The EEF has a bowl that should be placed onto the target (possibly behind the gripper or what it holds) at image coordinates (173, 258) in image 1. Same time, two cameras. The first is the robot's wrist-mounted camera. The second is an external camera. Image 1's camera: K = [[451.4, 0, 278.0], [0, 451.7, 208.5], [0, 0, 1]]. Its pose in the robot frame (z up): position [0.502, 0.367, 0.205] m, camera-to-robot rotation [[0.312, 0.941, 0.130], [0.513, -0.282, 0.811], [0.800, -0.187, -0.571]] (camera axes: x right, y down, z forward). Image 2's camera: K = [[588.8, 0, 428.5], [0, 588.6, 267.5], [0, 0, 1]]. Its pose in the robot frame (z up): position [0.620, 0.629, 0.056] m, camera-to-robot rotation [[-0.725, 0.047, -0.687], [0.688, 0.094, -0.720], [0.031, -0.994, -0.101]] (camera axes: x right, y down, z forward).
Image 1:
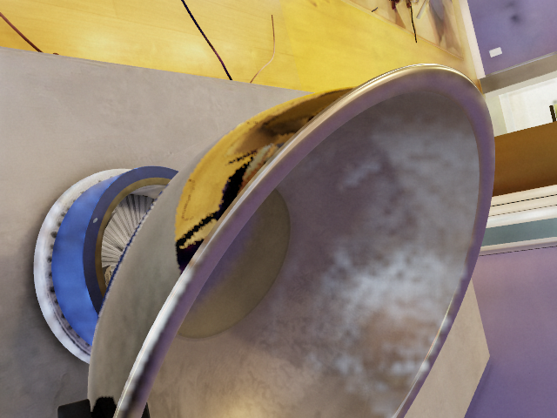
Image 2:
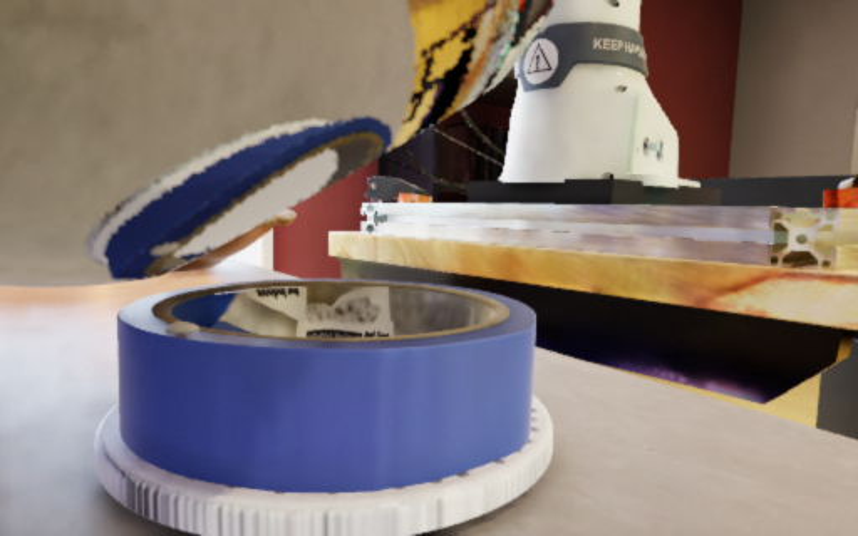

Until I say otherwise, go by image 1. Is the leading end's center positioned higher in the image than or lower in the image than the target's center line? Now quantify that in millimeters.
5 mm lower
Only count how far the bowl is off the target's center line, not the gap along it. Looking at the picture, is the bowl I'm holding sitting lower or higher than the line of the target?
lower
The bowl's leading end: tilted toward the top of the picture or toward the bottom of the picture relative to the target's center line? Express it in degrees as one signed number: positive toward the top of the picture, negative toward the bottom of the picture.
31.3
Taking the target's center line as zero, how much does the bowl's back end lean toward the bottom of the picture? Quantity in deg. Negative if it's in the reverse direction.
31.3
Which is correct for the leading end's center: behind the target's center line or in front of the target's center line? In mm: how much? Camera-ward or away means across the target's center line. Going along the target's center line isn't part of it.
7 mm behind
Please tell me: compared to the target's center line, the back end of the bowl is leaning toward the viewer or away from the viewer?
toward
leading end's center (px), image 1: [229, 260]
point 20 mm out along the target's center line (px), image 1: [202, 253]
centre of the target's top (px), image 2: [341, 302]
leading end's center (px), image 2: [331, 175]
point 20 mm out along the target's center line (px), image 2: [342, 219]
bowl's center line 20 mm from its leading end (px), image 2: [283, 92]
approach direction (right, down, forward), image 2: [-0.03, 0.99, 0.10]
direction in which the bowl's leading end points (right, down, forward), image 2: [0.48, 0.84, 0.24]
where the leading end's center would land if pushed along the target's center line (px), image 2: [329, 308]
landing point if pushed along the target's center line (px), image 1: [185, 267]
